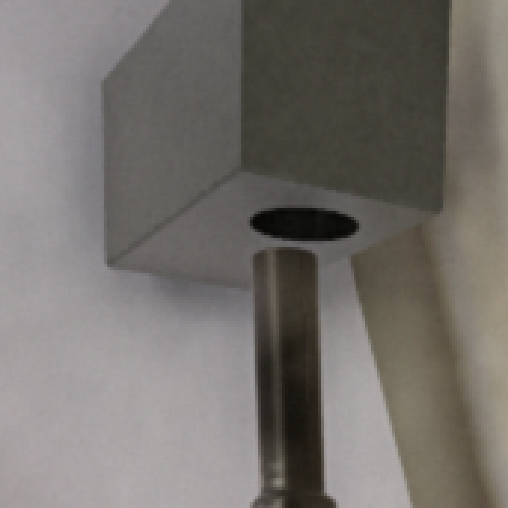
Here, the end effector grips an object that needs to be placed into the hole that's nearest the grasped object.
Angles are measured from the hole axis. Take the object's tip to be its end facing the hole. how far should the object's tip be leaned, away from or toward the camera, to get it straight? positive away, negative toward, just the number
-4°
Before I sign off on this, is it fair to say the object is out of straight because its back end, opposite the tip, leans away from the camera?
No
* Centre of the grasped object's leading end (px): (284, 257)
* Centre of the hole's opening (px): (304, 225)
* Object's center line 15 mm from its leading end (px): (288, 382)
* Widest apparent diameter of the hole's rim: 111 px
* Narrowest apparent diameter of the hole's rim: 34 px
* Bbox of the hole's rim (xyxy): [248, 207, 359, 241]
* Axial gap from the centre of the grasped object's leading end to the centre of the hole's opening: 4.3 mm
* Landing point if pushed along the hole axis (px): (284, 220)
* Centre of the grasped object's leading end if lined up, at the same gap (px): (303, 261)
